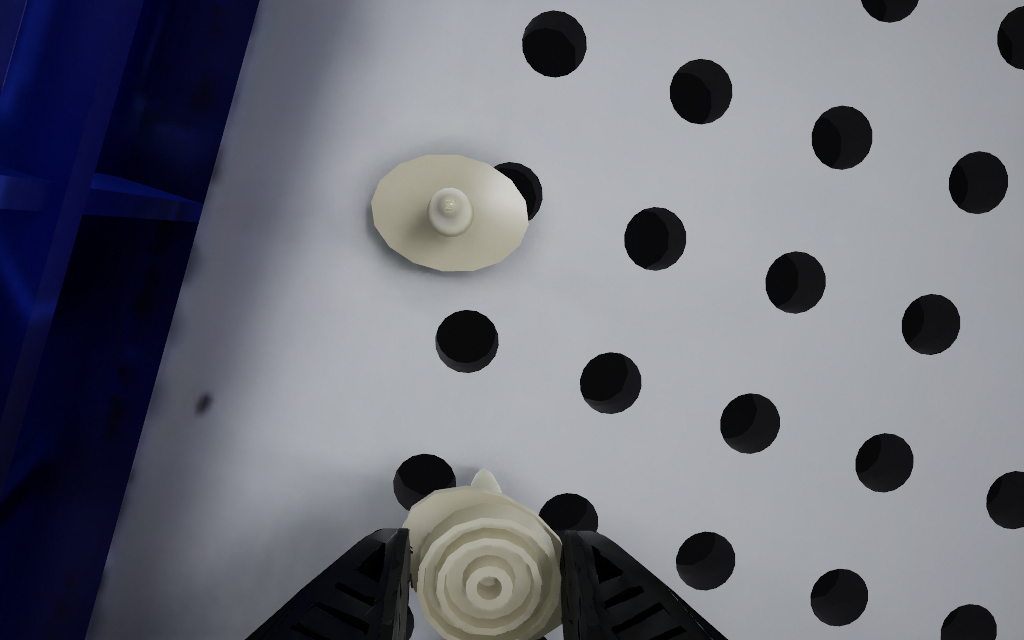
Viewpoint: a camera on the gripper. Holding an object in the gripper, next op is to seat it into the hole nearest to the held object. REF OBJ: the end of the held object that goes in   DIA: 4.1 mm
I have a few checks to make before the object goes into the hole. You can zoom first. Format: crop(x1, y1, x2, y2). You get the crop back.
crop(350, 310, 680, 640)
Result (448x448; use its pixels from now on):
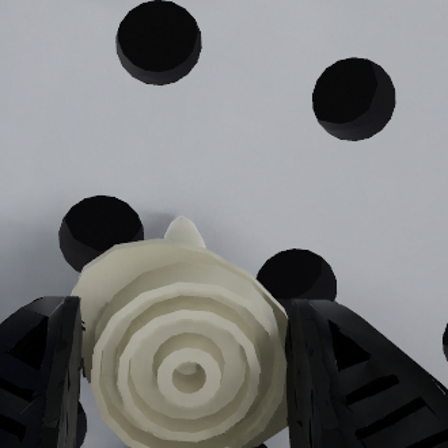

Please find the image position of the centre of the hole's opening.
(101, 236)

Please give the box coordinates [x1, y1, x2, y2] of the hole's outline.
[59, 194, 144, 278]

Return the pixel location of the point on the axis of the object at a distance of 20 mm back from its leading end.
(184, 286)

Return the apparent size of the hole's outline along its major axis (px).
85

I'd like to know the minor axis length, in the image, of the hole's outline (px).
82

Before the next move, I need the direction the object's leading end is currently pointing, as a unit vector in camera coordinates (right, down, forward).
[-0.05, -0.19, 0.98]

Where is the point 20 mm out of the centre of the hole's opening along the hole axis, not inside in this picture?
(95, 292)

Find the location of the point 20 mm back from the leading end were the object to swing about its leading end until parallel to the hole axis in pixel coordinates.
(188, 268)

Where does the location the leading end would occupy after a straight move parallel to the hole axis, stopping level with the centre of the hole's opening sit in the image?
(180, 209)

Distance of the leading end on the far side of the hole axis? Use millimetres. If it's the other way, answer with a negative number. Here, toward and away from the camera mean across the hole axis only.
-3

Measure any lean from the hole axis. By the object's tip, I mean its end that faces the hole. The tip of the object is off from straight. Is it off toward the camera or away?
toward

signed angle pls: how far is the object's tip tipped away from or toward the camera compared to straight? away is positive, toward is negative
-5°

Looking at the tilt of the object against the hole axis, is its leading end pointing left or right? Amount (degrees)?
1° right
